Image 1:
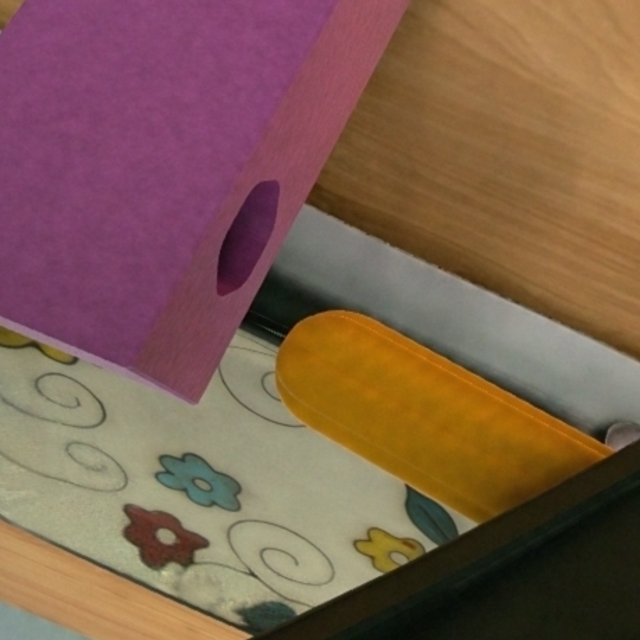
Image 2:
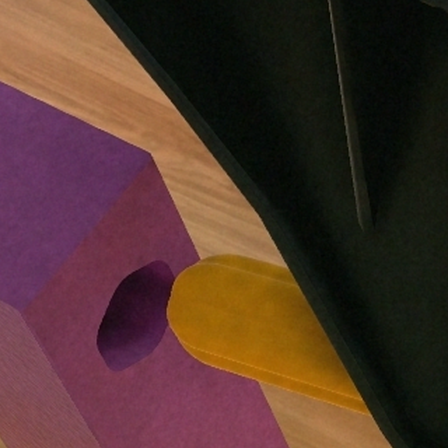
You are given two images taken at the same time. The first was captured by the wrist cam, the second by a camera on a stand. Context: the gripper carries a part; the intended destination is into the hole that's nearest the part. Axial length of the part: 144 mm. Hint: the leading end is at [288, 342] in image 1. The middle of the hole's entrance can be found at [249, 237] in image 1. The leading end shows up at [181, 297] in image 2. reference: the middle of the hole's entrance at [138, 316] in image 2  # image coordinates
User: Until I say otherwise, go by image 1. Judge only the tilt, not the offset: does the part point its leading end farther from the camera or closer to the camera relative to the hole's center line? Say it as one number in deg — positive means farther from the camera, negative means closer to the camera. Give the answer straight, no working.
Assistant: 8

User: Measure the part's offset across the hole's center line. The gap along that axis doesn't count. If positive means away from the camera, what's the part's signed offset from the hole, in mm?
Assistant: -3.8 mm

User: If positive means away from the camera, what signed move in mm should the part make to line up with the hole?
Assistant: +3.8 mm

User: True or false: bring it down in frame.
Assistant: False

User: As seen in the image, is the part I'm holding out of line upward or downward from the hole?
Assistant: downward
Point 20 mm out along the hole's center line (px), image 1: [376, 290]
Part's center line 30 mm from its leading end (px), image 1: [478, 448]
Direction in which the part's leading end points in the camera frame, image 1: [-0.88, -0.46, 0.14]
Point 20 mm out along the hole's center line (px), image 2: [236, 368]
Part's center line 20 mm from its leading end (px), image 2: [289, 329]
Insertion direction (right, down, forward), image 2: [-0.77, -0.37, 0.52]
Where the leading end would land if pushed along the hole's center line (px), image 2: [121, 265]
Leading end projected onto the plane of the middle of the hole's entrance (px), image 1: [206, 308]
